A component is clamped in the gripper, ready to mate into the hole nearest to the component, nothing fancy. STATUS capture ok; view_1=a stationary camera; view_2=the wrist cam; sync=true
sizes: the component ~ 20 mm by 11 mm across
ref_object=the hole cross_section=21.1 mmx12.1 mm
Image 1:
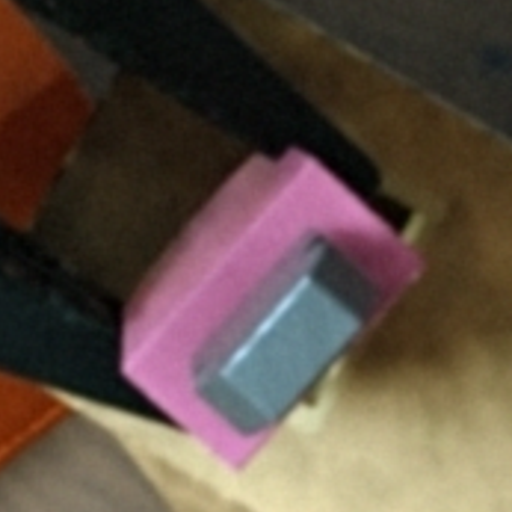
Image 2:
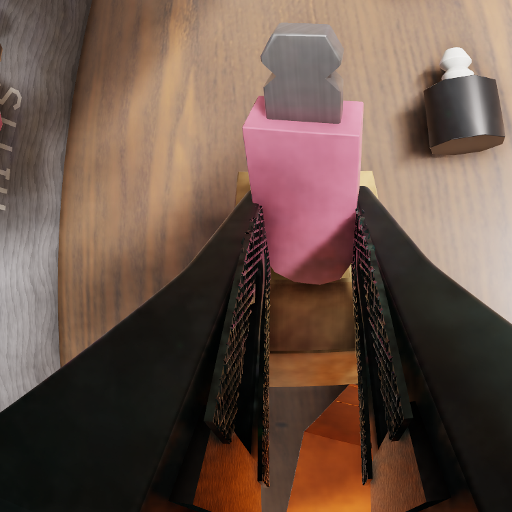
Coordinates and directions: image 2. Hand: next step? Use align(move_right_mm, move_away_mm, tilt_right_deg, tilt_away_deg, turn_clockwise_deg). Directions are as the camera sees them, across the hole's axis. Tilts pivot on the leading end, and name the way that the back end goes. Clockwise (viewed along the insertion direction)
align(-0.9, 7.0, 4, -6, -12)

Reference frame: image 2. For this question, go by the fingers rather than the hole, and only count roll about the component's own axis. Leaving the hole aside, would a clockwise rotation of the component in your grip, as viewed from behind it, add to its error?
Yes

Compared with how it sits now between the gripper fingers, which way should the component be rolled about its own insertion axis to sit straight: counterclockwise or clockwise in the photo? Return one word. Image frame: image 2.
counterclockwise
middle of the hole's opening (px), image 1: x=314, y=281
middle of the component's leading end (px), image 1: x=243, y=254
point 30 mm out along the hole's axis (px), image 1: x=302, y=323
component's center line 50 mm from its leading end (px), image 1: x=282, y=330
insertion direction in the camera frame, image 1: [0.06, -0.03, 1.00]
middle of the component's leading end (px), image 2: x=311, y=265
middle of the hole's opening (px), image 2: x=307, y=259
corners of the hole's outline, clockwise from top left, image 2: x=267, y=241, x=345, y=240, x=350, y=277, x=266, y=279
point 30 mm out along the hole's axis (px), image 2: x=312, y=184
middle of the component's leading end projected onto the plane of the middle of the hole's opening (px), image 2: x=309, y=282
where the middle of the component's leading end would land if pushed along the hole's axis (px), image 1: x=249, y=245

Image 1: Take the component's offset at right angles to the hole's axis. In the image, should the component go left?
No
